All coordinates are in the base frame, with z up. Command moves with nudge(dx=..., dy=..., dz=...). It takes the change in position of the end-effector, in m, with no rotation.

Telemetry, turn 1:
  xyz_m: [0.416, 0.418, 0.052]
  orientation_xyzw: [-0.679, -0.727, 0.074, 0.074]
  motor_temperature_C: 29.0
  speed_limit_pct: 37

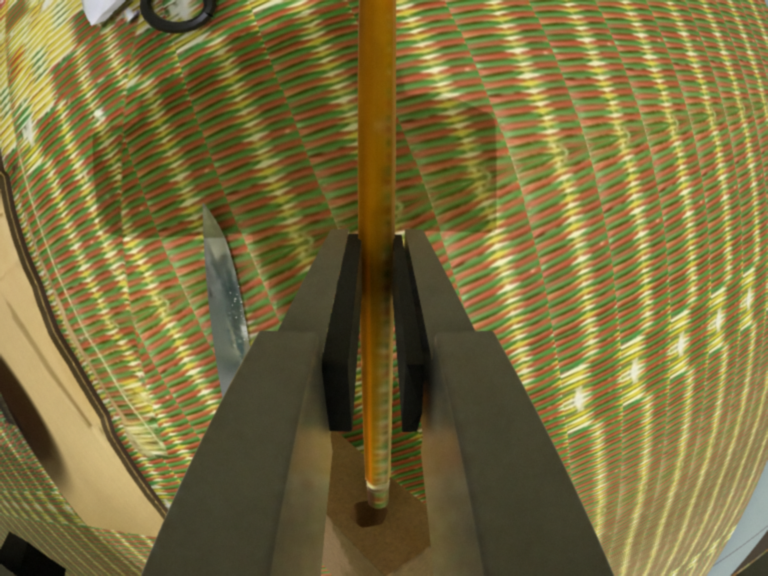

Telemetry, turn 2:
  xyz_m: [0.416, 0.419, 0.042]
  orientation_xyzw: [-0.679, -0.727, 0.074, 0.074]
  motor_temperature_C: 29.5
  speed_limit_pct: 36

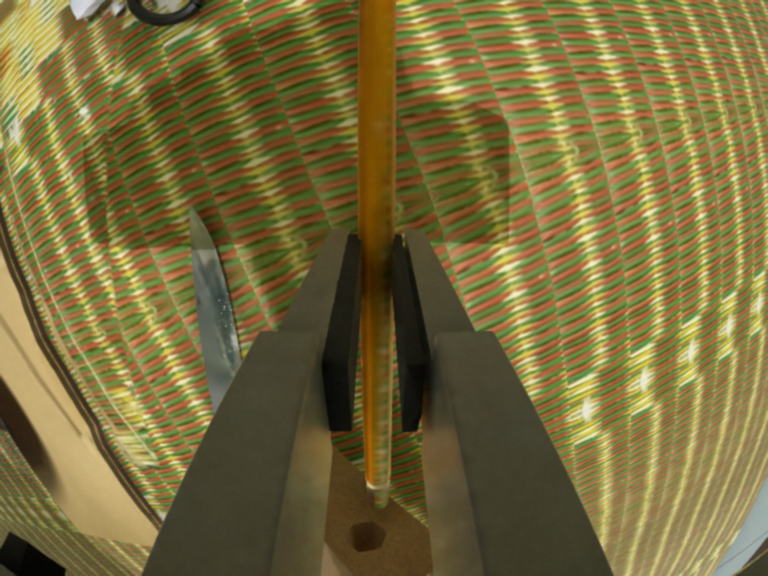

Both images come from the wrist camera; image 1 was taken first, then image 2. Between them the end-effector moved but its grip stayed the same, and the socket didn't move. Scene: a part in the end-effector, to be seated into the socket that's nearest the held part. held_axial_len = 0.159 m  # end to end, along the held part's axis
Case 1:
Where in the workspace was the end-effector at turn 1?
[0.416, 0.418, 0.052]
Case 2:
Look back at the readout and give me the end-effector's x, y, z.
[0.416, 0.419, 0.042]
